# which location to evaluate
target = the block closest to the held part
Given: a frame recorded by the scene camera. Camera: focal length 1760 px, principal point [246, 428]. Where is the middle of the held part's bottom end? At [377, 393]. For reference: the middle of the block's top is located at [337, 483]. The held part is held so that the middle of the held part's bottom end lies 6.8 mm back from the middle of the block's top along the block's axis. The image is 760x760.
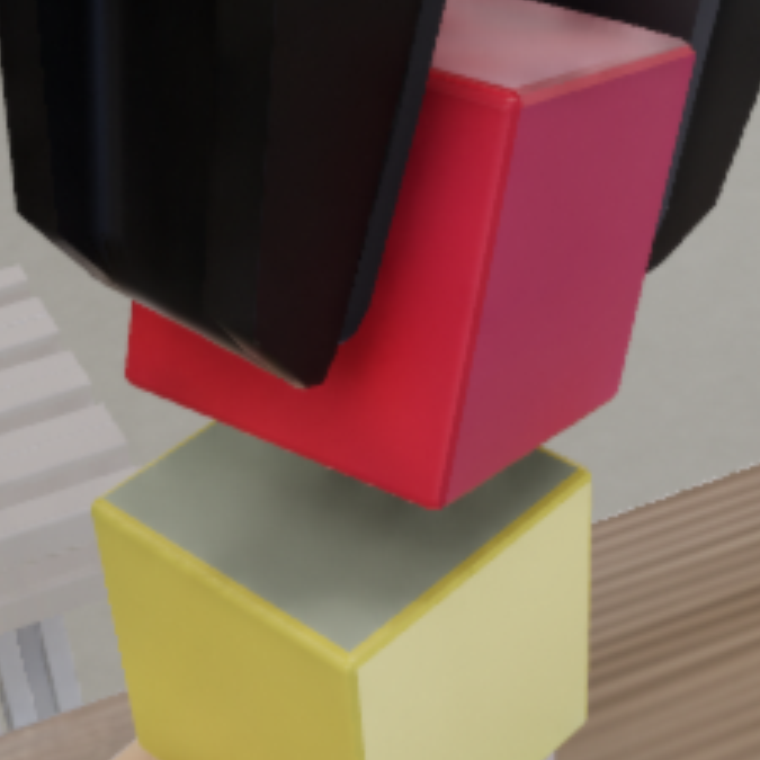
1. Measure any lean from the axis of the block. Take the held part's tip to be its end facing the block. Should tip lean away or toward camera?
away

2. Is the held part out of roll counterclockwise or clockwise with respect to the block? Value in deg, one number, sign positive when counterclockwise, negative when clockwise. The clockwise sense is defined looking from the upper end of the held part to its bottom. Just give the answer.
10

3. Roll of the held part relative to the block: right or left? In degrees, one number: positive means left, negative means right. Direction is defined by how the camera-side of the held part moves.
-10

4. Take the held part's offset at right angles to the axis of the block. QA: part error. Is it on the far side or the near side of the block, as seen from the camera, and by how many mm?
Far side, 2.6 mm

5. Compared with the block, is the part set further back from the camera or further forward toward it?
Further back

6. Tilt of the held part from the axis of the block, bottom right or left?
Left

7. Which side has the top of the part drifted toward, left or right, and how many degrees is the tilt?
Right, 13°

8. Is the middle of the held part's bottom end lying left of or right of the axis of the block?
Right

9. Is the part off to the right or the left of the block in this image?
The right

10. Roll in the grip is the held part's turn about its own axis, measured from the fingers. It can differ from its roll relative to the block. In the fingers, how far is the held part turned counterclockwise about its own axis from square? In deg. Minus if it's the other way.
9

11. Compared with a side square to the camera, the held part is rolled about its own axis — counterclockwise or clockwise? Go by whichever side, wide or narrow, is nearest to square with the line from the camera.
Clockwise

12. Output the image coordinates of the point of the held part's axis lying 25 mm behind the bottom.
[429, 85]

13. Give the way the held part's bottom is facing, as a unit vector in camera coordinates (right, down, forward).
[-0.12, 0.90, 0.42]

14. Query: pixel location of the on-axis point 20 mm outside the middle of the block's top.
[318, 275]

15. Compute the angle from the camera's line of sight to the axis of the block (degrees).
51 deg

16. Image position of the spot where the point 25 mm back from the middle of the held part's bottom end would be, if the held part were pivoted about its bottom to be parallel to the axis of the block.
[358, 111]

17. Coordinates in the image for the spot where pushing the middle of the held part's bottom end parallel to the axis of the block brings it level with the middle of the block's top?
[382, 460]

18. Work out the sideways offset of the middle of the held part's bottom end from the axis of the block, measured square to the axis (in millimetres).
4.6 mm
